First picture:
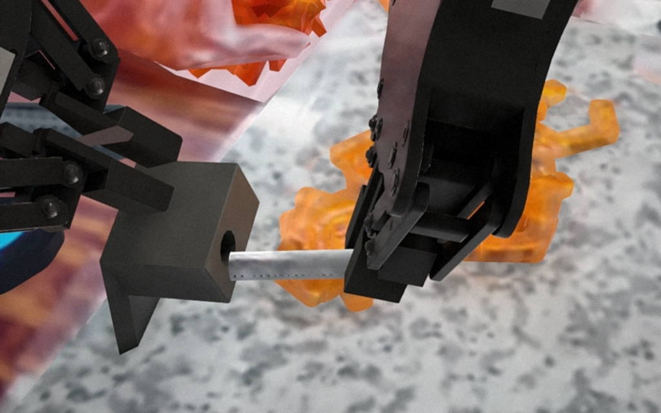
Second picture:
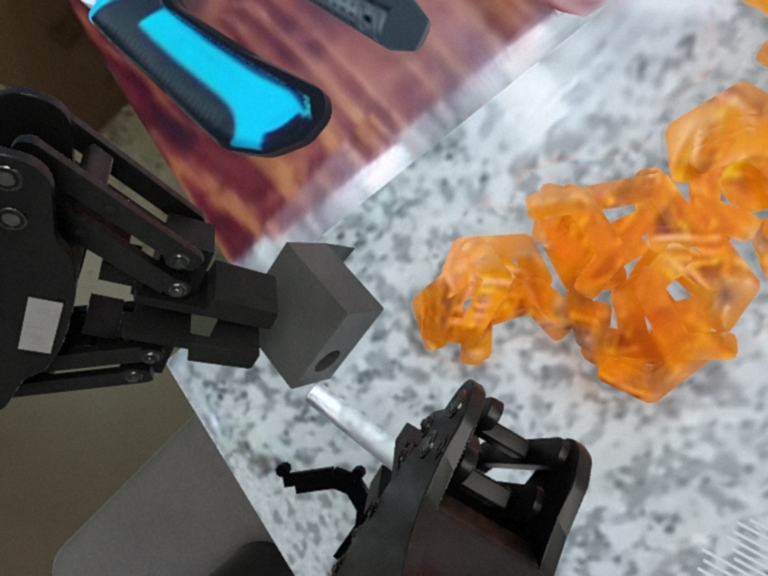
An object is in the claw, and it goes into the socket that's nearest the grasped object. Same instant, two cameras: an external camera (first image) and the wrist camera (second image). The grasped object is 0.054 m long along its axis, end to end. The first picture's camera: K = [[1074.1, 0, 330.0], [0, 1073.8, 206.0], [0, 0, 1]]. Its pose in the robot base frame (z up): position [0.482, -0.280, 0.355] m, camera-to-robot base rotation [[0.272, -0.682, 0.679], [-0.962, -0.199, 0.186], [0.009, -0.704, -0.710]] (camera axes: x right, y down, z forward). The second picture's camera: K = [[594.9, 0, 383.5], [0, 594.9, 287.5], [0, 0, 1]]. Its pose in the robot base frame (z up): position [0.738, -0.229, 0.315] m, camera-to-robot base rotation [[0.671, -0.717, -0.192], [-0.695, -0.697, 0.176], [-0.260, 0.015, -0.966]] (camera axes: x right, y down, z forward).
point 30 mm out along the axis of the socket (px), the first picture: [328, 254]
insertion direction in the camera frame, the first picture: [-0.94, -0.05, 0.33]

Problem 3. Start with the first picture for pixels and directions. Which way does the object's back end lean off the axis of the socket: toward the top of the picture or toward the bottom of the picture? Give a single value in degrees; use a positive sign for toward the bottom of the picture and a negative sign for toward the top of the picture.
-5
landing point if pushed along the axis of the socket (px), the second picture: [304, 380]
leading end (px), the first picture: [231, 266]
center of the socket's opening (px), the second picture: [327, 361]
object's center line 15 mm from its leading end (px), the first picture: [286, 265]

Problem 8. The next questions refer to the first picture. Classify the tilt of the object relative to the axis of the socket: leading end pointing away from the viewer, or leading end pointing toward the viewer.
toward

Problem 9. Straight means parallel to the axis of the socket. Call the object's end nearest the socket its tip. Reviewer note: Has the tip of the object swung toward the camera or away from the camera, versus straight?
The tip has swung 12° toward the camera.
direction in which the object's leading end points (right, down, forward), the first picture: [-0.99, 0.03, 0.12]
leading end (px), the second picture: [314, 392]
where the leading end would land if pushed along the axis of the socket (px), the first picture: [214, 265]
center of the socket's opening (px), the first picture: [228, 248]
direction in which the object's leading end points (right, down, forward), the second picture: [-0.78, -0.53, 0.32]

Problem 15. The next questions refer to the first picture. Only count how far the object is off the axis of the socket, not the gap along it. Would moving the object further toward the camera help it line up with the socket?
No

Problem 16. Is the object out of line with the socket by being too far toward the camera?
Yes
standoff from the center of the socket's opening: 5.3 mm

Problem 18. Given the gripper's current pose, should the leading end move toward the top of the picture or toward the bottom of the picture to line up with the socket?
up

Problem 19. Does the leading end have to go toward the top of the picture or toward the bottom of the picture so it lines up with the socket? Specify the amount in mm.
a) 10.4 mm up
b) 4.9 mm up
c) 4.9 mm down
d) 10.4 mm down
b
